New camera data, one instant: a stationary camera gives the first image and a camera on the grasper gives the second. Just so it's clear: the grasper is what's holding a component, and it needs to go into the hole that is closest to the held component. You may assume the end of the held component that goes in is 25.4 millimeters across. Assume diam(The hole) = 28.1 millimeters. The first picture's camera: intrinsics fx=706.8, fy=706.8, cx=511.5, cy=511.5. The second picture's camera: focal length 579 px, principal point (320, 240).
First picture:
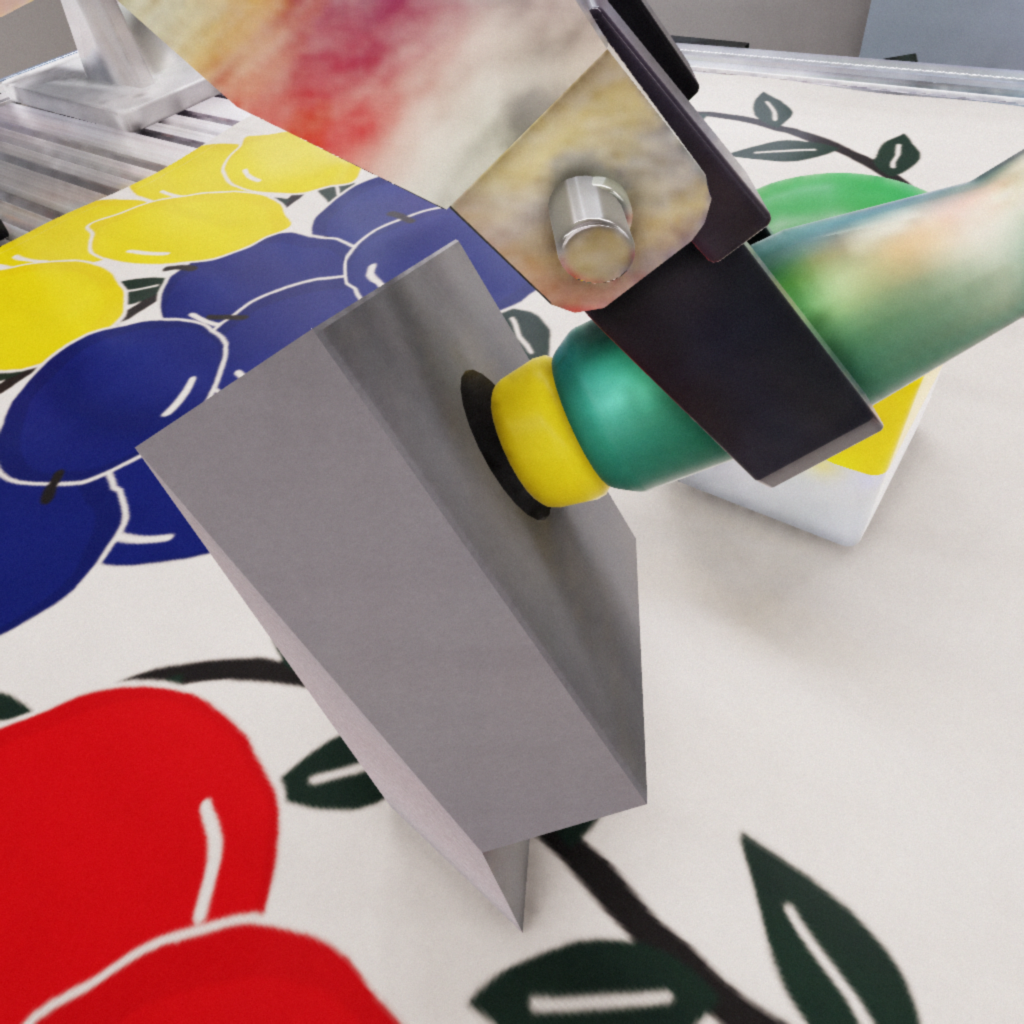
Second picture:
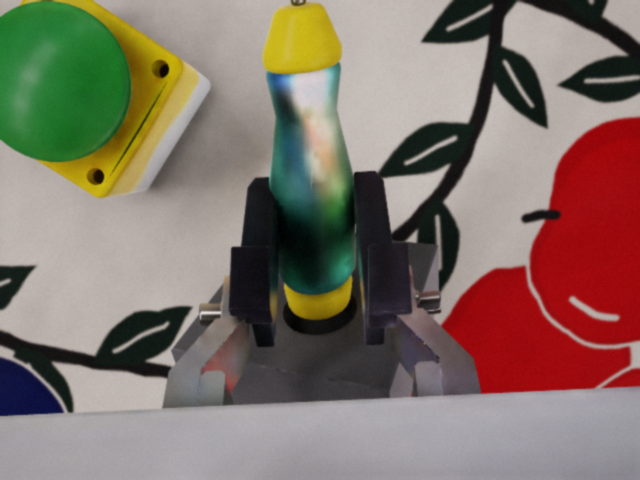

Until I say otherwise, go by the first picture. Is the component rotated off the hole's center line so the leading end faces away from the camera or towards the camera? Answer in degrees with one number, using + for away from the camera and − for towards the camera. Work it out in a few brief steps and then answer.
Leading end at (519, 448)
50 mm back along its center line: (815, 313)
If it were straight, that would be at (810, 297)
The difference has a component of 1.2 px away from the camera
At about 0.92 px/mm, that's 1.2 / 0.92 = 1.3 mm
Its back end leans asin(1.3 / 50) = 1° that way, so its leading end points towards the camera
So: -1
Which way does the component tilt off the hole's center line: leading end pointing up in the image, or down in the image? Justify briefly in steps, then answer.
Leading end at (519, 448)
50 mm back along its center line: (815, 313)
If it were straight, that would be at (810, 297)
The difference has a component of 16.6 px down in the image
At about 6.82 px/mm, that's 16.6 / 6.82 = 2.4 mm
Its back end leans asin(2.4 / 50) = 3° that way, so its leading end points up in the image
So: Up
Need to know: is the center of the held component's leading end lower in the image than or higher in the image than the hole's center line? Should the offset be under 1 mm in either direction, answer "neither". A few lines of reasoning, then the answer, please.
Leading end at (519, 448), hole at (508, 444)
Gap along the axis ≈ 1.0 mm
Pushed straight in, it lands at (514, 451)
Its miss has a component of 8.9 px down in the image
Scale that way ≈ 5.9 px/mm
Offset = 8.9 / 5.9 = 1.5 mm
So: Lower
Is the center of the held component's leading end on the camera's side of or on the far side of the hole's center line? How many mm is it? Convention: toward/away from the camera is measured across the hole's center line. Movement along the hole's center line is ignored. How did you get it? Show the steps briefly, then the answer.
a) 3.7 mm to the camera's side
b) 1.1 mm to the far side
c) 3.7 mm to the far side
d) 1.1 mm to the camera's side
The first picture: leading end at (519, 448), hole at (508, 444)
The second picture: leading end at (319, 303), hole at (319, 308)
Let g be the gap along the axis, d the offset away from the first picture's camera, and s the offset downward in the first picture
s ≈ 1.5 mm
In the first picture it looks 1.3 mm out along the axis: 0.95 g + 0.31 d = 1.3
In the second picture it looks 0.2 mm across the axis (right is positive): -0.75 d + 0.66 s = 0.2
Solving: g = 1.0 mm, d = 1.1 mm
So: b
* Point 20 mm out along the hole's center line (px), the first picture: (614, 388)
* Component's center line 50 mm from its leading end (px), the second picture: (303, 180)
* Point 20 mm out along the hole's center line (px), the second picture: (313, 264)
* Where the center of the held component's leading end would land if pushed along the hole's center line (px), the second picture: (320, 305)
